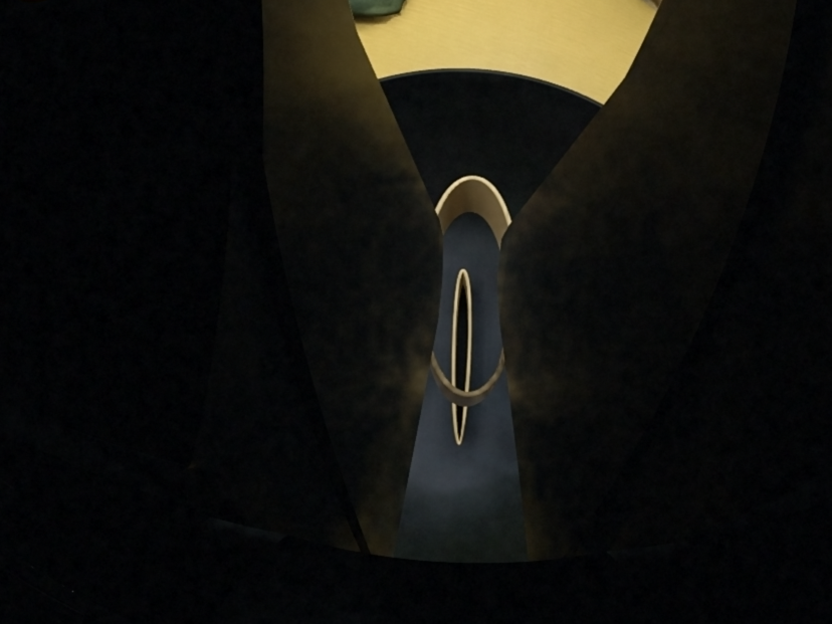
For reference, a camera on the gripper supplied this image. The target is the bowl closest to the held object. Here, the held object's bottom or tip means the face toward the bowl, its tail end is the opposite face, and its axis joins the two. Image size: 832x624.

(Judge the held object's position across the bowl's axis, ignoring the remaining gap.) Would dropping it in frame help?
Yes
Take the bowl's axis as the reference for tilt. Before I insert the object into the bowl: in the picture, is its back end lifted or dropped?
Lifted
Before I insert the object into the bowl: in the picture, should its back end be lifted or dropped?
Dropped
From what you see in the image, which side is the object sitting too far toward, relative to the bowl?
The right
